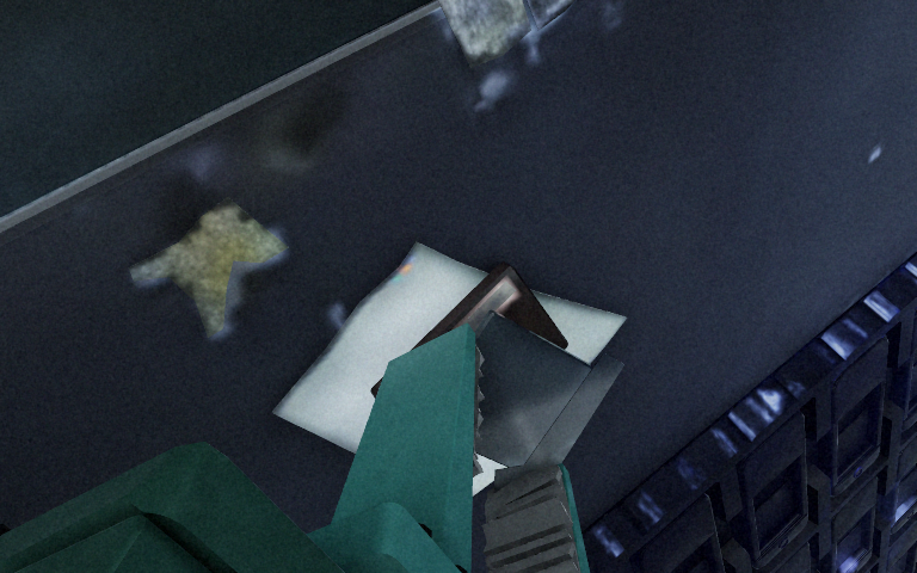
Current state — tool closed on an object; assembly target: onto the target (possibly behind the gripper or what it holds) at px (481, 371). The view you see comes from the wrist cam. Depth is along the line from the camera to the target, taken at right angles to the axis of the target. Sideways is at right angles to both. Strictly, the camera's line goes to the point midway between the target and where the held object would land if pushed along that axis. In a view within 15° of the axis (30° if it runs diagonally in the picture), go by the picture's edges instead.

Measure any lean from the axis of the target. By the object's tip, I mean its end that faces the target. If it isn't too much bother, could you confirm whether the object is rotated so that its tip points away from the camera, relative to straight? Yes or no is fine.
Yes

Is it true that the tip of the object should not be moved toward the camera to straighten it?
No

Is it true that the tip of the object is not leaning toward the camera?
Yes

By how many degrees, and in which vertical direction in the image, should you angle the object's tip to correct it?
10° down

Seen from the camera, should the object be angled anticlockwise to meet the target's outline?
No
